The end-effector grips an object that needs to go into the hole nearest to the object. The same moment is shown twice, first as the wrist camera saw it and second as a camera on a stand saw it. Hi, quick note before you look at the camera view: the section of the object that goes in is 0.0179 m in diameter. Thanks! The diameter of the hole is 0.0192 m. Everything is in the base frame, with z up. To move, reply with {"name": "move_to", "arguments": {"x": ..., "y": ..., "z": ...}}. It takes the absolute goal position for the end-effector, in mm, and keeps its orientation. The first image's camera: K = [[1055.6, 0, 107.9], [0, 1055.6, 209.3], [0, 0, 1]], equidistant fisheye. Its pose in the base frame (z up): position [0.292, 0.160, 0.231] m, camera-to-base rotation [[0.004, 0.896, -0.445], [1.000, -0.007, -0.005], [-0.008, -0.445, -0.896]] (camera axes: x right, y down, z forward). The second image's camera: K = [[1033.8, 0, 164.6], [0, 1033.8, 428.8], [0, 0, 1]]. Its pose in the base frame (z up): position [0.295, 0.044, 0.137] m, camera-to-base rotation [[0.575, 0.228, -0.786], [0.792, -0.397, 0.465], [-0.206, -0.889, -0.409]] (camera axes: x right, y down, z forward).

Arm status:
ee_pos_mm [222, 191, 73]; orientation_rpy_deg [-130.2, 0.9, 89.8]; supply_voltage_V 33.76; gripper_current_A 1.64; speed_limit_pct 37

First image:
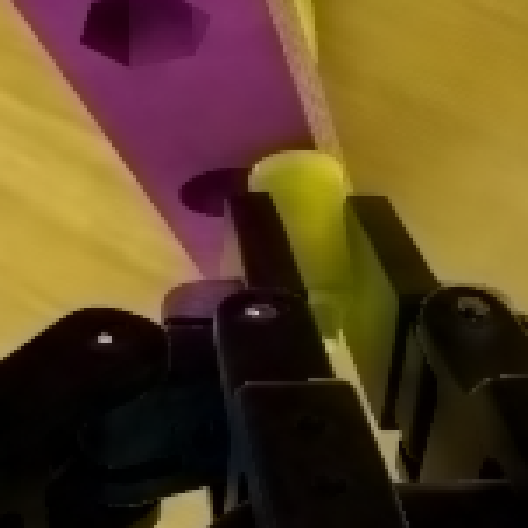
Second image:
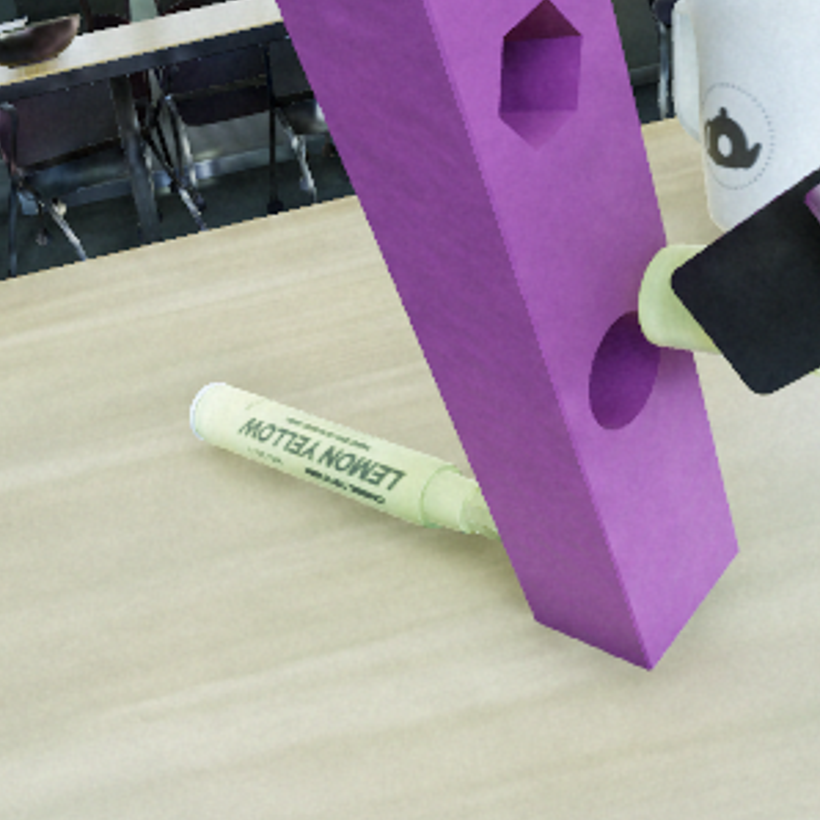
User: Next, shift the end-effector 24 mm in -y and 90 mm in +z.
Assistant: {"name": "move_to", "arguments": {"x": 222, "y": 167, "z": 163}}
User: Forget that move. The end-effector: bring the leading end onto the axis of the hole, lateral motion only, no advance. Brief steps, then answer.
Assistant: Now at [222, 191, 73]
Move by [0, -10, -9]
x: 222 + 0 = 222
y: 191 - 10 = 181
z: 73 - 9 = 64
Final answer: {"name": "move_to", "arguments": {"x": 222, "y": 181, "z": 64}}
